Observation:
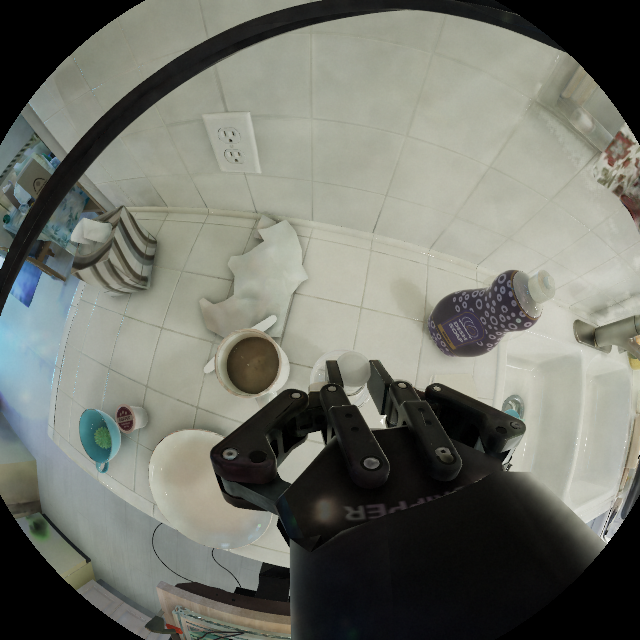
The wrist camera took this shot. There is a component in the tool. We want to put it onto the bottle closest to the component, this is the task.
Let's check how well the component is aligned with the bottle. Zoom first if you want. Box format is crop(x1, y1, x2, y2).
crop(310, 330, 410, 430)
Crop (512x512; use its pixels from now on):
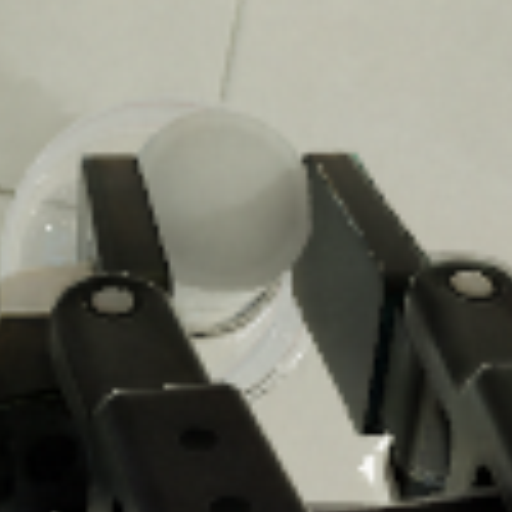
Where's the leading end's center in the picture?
(203, 220)
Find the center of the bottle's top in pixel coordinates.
(205, 252)
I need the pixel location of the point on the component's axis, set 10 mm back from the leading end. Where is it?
(218, 204)
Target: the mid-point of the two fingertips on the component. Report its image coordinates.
(210, 222)
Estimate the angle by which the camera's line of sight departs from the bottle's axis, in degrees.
8°
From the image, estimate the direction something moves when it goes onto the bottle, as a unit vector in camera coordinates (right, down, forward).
[-0.02, 0.26, 0.97]
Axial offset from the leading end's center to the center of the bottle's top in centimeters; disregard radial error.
Can't tell exactly when looking along the axis: probably 0.6 to 2.6 cm. A side view would settle it.
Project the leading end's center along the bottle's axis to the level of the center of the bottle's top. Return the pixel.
(192, 224)
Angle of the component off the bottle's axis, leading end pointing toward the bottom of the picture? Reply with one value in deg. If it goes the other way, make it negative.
9
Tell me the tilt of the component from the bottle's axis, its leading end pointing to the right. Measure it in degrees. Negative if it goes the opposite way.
-4
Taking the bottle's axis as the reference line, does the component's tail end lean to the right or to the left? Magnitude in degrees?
Right, 4°
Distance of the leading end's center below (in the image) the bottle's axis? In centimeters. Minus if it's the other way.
-0.4
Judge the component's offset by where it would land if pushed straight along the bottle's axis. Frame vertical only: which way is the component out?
Toward the top
